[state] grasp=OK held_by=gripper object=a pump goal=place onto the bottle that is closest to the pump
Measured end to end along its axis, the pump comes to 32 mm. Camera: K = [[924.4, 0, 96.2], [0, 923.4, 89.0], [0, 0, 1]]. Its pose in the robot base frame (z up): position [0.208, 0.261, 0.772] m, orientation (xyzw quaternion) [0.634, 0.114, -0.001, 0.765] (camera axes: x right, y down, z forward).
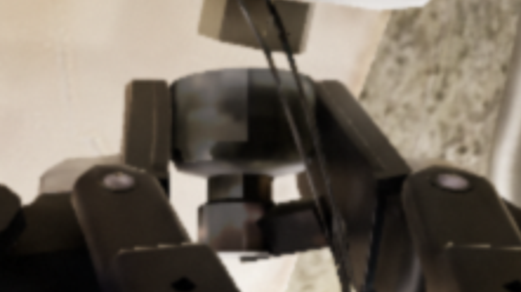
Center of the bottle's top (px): [250, 43]
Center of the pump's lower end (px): [240, 83]
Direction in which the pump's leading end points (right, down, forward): [0.05, -0.97, 0.23]
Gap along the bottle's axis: 7 mm
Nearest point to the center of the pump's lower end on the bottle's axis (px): [242, 81]
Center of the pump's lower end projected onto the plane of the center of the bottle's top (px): [248, 44]
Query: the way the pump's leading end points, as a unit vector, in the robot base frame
[-0.05, -0.41, -0.91]
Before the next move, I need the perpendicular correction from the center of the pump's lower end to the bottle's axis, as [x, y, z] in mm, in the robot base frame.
[1.4, -3.4, 0.0]
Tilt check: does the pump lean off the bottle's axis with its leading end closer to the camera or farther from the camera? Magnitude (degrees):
22° farther
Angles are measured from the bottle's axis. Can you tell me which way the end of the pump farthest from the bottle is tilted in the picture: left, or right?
Right
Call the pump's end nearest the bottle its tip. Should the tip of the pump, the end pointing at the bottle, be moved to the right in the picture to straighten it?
Yes
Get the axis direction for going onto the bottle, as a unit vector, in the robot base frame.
[0.00, 0.00, -1.00]
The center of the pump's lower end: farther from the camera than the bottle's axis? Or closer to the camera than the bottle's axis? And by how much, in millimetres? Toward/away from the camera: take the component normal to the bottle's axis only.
Hard to tell from this view: probably between 19 mm closer and 0 mm. A closer look or another angle would help.
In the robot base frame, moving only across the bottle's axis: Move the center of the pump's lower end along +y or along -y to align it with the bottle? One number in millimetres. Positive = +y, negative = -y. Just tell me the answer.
-3
